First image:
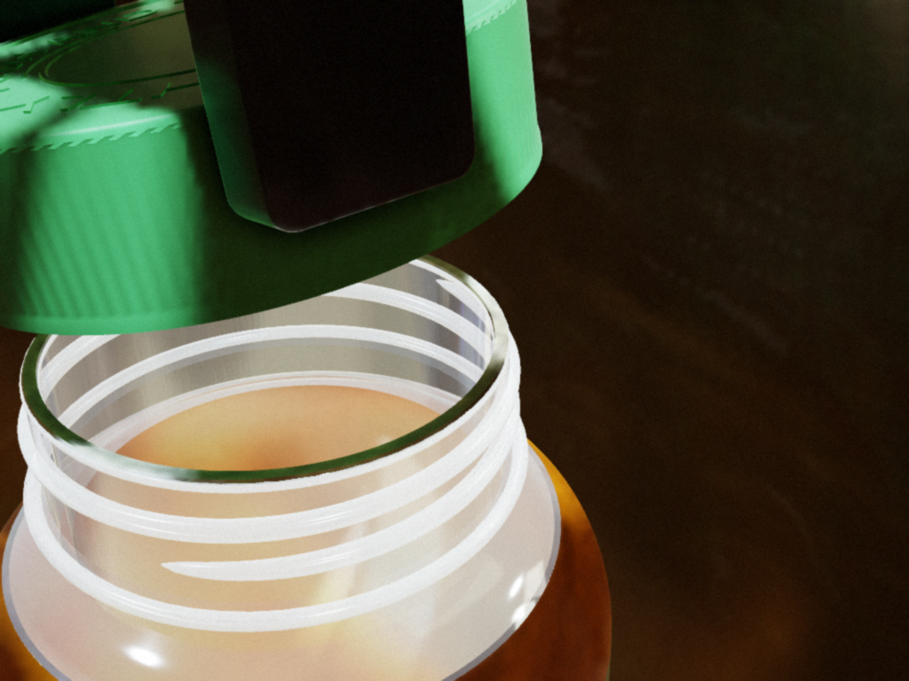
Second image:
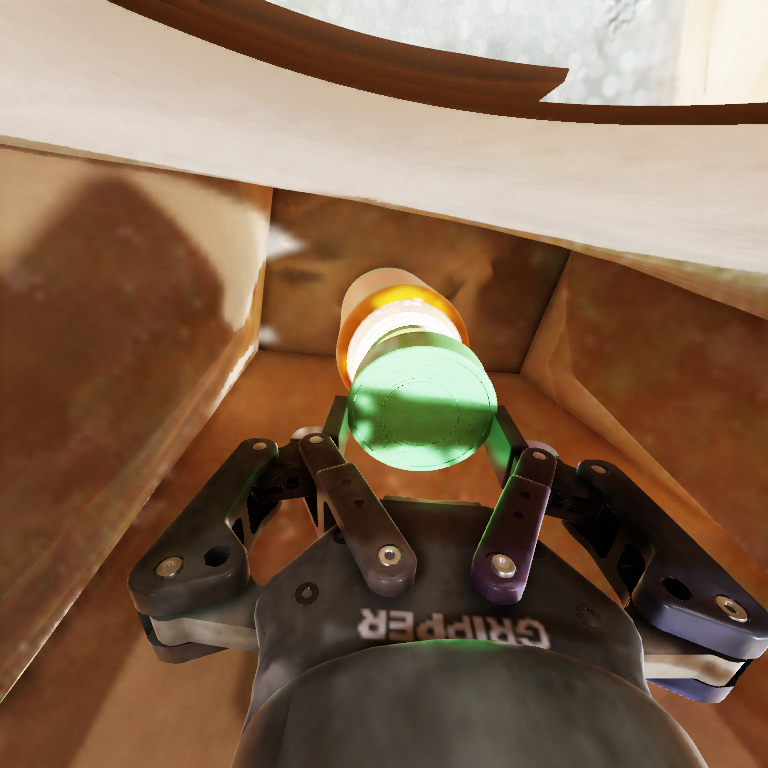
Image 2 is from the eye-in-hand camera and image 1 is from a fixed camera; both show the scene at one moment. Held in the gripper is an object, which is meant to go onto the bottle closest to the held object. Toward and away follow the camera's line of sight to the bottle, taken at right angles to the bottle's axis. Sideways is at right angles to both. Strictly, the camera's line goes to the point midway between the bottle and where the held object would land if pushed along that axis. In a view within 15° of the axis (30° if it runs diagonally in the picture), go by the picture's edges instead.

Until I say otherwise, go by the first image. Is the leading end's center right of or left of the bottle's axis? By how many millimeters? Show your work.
Leading end at (252, 192), bottle at (272, 332)
Gap along the axis ≈ 19.1 mm
Pushed straight on, it lands at (268, 334)
Its miss has a component of 4.1 px left
Scale that way ≈ 8.03 px/mm
Offset = 4.1 / 8.03 = 0.5 mm
So: left, 0.5 mm
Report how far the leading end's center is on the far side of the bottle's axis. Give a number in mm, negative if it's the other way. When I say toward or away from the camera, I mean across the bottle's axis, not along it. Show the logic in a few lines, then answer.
The first image: leading end at (252, 192), bottle at (272, 332)
The second image: leading end at (419, 394), bottle at (413, 378)
Let g be the gap along the axis, d the offset away from the first image's camera, and s the offset to the right in the first image
s ≈ -0.5 mm
In the first image it looks 16.6 mm out along the axis: 0.88 g + 0.47 d = 16.6
In the second image it looks 8.7 mm out along the axis: 0.42 g - 0.71 d - 0.56 s = 8.7
Solving: g = 19.1 mm, d = -0.5 mm
So: -0.5
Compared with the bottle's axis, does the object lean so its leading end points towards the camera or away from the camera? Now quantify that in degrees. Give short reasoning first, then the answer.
If it were straight, the object would be seen about 69° from end-on
It's seen about 72° from end-on
Its tail end leans 72 - 69 = 3° away from the camera, so its leading end points towards the camera
So: towards, 3°
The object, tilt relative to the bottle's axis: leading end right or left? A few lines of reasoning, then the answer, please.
Leading end at (252, 192)
10 mm back along its center line: (229, 110)
If it were straight, that would be at (242, 110)
The difference has a component of 13.5 px left
At about 8.95 px/mm, that's 13.5 / 8.95 = 1.5 mm
Its tail end leans asin(1.5 / 10) = 9° that way, so its leading end points right
So: right
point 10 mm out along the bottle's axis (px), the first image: (264, 260)
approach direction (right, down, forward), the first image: [0.02, 0.87, 0.49]
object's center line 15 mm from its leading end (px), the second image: (420, 411)
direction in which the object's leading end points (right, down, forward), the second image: [0.05, -0.50, 0.87]
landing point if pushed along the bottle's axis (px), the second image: (413, 379)
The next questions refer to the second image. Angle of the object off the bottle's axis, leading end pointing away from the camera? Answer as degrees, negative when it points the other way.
-3
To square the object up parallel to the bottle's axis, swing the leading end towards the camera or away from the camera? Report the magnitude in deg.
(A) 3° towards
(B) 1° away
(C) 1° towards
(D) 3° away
D
